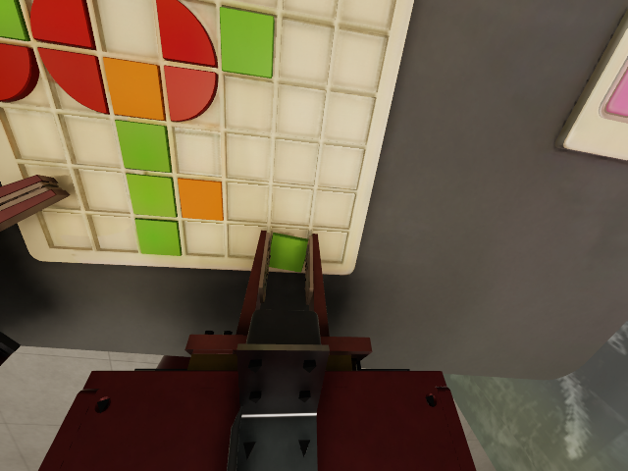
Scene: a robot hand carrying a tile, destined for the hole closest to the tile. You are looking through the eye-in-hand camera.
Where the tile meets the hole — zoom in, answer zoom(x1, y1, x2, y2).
zoom(250, 180, 350, 280)
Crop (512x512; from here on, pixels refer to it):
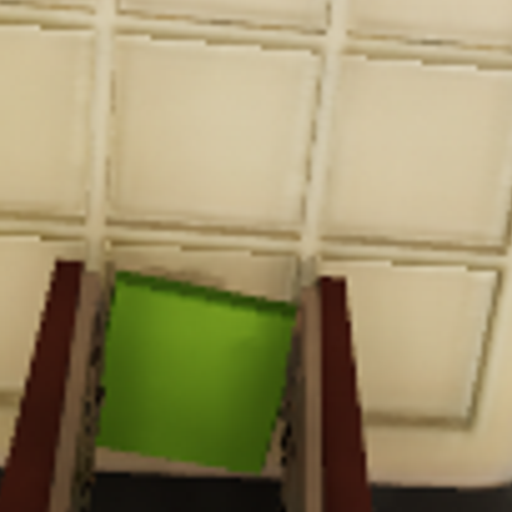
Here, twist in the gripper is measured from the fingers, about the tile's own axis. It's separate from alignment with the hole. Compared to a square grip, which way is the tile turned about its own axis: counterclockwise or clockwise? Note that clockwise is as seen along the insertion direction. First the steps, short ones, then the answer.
Across its leading end, its midline runs from [100, 351] to [281, 385]
Square in the fingers, that would run from [99, 363] to [283, 374]
So it's rolled about 8° clockwise
Final answer: clockwise
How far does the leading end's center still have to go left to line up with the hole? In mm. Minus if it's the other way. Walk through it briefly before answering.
Leading end at [192, 368], hole at [194, 335]
Gap along the axis ≈ 0.7 mm
Pushed straight in, it lands at [192, 366]
Its miss has a component of 0.2 px left
Scale that way ≈ 7.1 px/mm
Offset = 0.2 / 7.1 = 0.0 mm
Final answer: 0.0
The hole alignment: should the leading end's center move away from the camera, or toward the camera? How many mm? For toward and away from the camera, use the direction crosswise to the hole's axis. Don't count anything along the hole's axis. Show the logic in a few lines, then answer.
Leading end at [192, 368], hole at [194, 335]
Gap along the axis ≈ 0.7 mm
Pushed straight in, it lands at [192, 366]
Its miss has a component of 31.1 px away from the camera
Scale that way ≈ 6.29 px/mm
Offset = 31.1 / 6.29 = 4.9 mm
Final answer: toward, 4.9 mm
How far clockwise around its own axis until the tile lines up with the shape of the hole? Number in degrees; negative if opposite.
-7
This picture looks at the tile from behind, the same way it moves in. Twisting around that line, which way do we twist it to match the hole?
Counterclockwise.
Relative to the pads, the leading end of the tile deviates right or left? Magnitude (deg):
Unclear from this view: somewhere between 20° left and 16° right. I'd look again from closer, or from another side.
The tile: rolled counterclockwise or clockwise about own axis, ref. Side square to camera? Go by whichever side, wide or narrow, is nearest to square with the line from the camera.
clockwise
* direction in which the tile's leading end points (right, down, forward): [-0.07, -0.43, 0.90]
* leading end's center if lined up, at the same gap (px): [194, 337]
